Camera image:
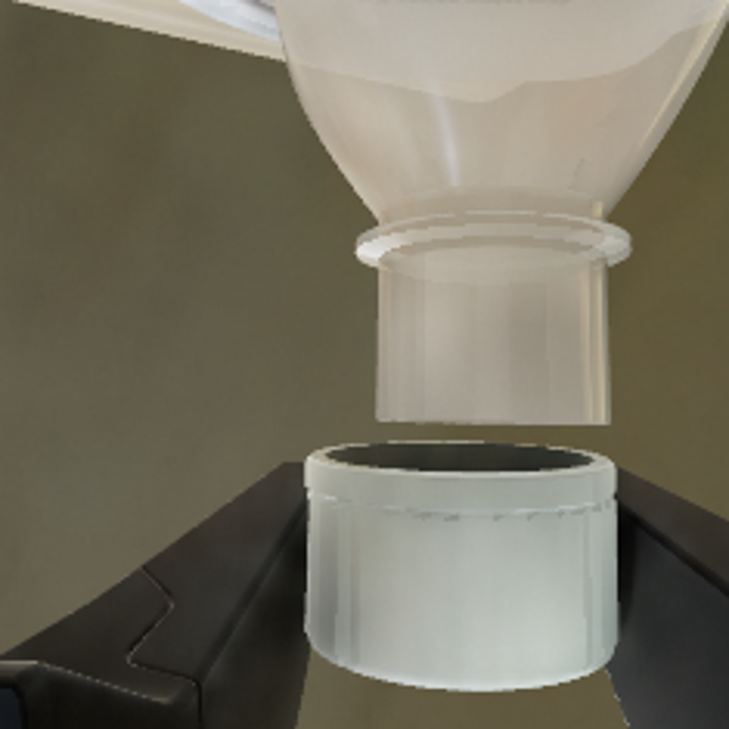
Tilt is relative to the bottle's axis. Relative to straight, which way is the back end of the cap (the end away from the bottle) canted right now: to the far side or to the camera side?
Far side
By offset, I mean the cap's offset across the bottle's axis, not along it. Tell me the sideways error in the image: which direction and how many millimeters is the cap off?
Left, 3.6 mm
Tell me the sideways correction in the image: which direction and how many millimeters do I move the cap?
Right, 3.6 mm
